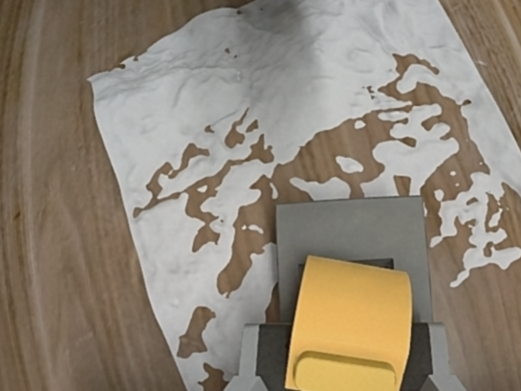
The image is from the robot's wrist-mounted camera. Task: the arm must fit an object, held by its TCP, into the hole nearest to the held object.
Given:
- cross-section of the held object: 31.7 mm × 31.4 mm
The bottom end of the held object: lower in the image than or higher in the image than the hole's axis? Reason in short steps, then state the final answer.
Lower end at (348, 309), hole at (348, 308)
Gap along the axis ≈ 8.1 mm
Pushed straight in, it lands at (348, 310)
Its miss has a component of 2.5 px toward the bottom of the picture
Scale that way ≈ 2.91 px/mm
Offset = 2.5 / 2.91 = 0.9 mm
So: Lower
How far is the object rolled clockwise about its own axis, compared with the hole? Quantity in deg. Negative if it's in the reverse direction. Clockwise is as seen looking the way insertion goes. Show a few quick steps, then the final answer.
Across its lower end, its midline runs from (300, 301) to (396, 317)
Matched to the hole, that would run from (300, 312) to (397, 306)
So it's rolled about 14° clockwise
So: 14
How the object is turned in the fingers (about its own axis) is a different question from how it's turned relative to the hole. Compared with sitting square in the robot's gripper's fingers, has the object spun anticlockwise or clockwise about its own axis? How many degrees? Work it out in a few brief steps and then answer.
Across its lower end, its midline runs from (300, 301) to (396, 317)
Square in the fingers, that would run from (300, 309) to (397, 309)
So it's rolled about 10° clockwise
So: Clockwise, 10°
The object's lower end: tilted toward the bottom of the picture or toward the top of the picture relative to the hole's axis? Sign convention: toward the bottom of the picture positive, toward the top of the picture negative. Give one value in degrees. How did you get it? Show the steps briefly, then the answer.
Lower end at (348, 309)
30 mm back along its center line: (350, 349)
If it were straight, that would be at (349, 303)
The difference has a component of 45.2 px toward the bottom of the picture
At about 3.86 px/mm, that's 45.2 / 3.86 = 11.7 mm
Its top leans asin(11.7 / 30) = 23° that way, so its lower end points toward the top of the picture
So: -23
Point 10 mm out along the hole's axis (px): (348, 306)
